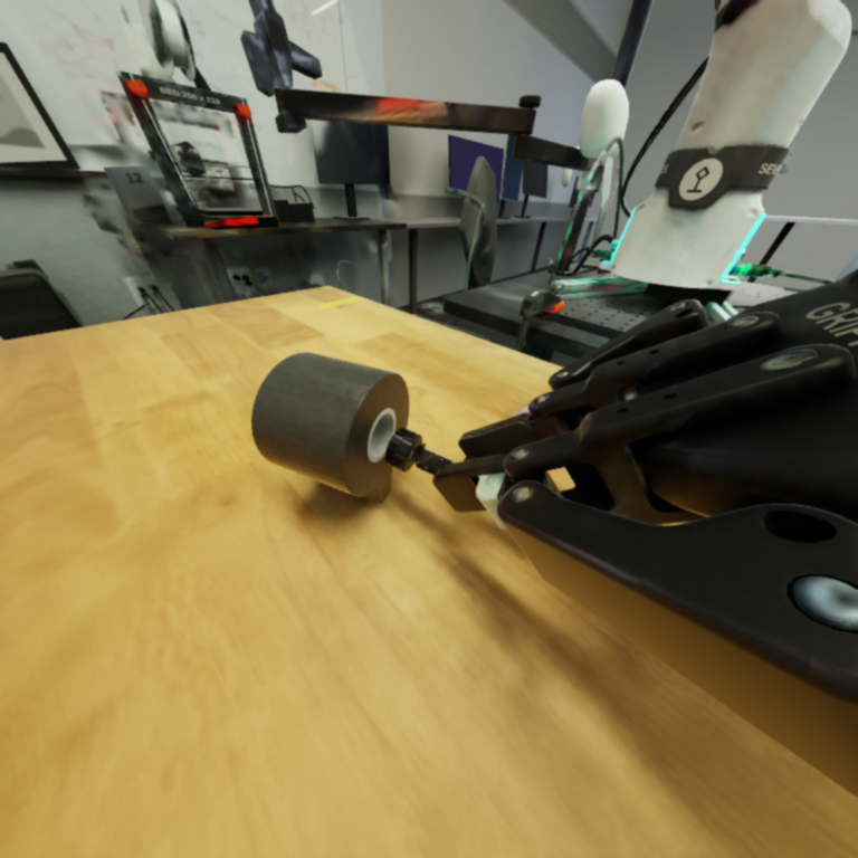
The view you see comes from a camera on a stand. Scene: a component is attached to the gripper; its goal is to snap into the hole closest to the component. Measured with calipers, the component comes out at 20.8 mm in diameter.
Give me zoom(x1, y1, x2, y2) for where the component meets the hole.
zoom(340, 360, 460, 480)
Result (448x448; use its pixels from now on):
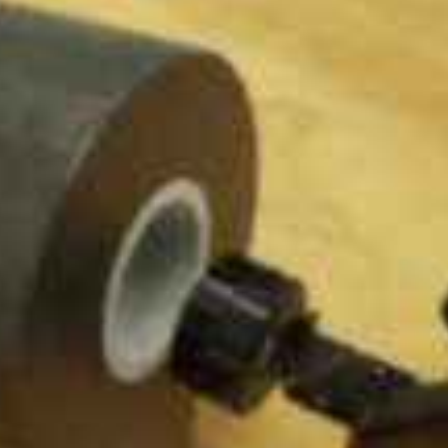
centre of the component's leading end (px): (206, 318)
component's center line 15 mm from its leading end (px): (298, 359)
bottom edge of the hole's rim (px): (133, 363)
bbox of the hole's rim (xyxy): [115, 198, 200, 363]
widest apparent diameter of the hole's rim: 171 px
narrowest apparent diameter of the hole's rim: 71 px
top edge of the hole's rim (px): (187, 200)
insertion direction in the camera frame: [-0.92, -0.27, 0.27]
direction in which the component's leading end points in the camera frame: [-0.88, -0.36, 0.29]
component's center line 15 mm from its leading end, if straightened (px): (302, 349)
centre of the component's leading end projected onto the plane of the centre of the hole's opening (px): (169, 306)

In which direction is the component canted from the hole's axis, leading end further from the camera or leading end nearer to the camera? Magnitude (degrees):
1.1° further

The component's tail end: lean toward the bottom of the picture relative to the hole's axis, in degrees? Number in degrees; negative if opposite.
6.0

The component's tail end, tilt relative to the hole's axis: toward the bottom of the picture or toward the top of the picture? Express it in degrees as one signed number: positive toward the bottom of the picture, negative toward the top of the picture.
6.0

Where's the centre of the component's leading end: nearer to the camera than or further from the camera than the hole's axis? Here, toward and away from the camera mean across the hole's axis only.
further

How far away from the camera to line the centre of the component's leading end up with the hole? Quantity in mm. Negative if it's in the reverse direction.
-5.8
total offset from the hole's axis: 6.6 mm
